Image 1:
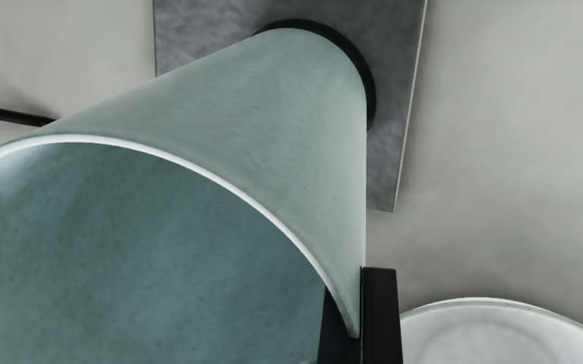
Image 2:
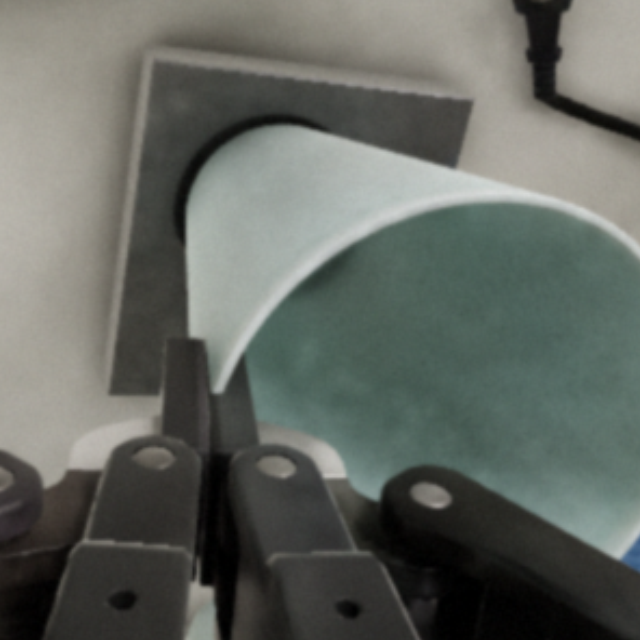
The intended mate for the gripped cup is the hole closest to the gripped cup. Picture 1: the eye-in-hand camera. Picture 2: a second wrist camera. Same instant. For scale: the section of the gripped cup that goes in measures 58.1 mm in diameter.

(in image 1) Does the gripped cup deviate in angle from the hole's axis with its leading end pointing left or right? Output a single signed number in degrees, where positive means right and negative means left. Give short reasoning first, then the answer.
Leading end at x=292, y=100
50 mm back along its center line: x=254, y=159
If it were straight, that would be at x=250, y=147
The difference has a component of 3.1 px right
At about 3.14 px/mm, that's 3.1 / 3.14 = 1.0 mm
Its back end leans asin(1.0 / 50) = 1° that way, so its leading end points left
Final answer: -1

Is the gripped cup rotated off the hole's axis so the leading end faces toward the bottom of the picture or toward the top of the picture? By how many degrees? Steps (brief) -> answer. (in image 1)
Leading end at x=292, y=100
50 mm back along its center line: x=254, y=159
If it were straight, that would be at x=250, y=147
The difference has a component of 12.4 px toward the bottom of the picture
At about 3.05 px/mm, that's 12.4 / 3.05 = 4.1 mm
Its back end leans asin(4.1 / 50) = 5° that way, so its leading end points toward the top of the picture
Final answer: up, 5 deg

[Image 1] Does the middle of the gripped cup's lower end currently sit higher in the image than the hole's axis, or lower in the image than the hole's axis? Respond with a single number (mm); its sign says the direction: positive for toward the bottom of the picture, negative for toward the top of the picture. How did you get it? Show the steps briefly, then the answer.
Leading end at x=292, y=100, hole at x=297, y=98
Gap along the axis ≈ 3.7 mm
Pushed straight in, it lands at x=295, y=98
Its miss has a component of 0.5 px toward the top of the picture
Scale that way ≈ 2.53 px/mm
Offset = 0.5 / 2.53 = 0.2 mm
Final answer: -0.2
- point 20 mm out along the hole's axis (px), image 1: x=283, y=114
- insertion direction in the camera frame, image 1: [0.26, -0.40, 0.88]
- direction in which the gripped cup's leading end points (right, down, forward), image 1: [0.24, -0.48, 0.85]
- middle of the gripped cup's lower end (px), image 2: x=275, y=213
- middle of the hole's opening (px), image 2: x=269, y=207
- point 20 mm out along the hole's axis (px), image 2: x=286, y=233
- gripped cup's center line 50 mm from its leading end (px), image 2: x=322, y=273
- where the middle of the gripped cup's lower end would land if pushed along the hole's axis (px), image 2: x=272, y=208

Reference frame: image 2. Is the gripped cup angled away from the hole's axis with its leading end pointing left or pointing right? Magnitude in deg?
right, 1 deg

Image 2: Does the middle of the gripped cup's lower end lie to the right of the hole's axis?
yes
